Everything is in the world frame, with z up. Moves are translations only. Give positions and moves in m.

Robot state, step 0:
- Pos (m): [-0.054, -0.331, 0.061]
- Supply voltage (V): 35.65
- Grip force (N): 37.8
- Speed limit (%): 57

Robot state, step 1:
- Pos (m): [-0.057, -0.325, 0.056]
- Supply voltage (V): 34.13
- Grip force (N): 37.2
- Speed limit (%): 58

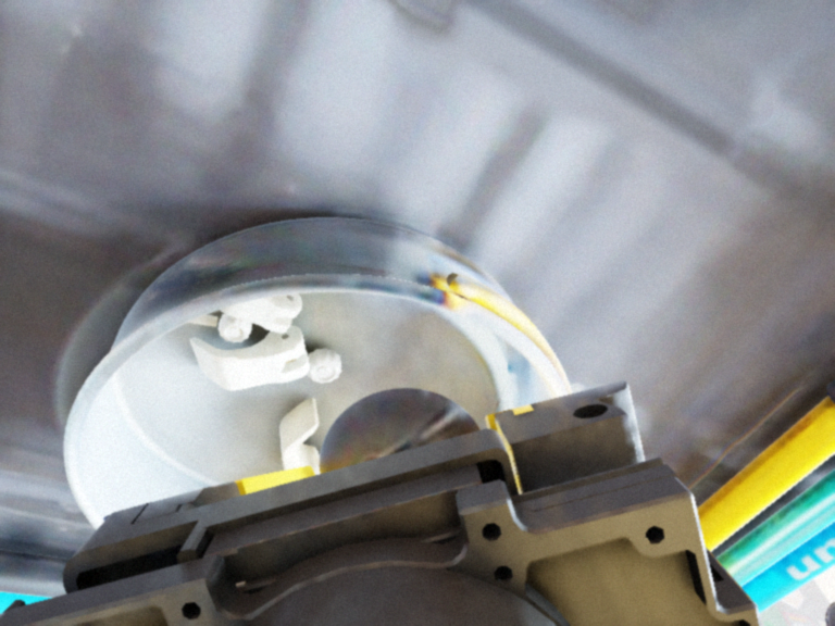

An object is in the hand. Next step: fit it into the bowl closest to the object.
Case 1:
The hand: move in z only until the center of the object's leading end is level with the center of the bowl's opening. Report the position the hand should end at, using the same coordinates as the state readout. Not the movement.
[-0.057, -0.325, 0.044]

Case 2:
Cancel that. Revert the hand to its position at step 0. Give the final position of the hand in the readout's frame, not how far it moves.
[-0.054, -0.331, 0.061]
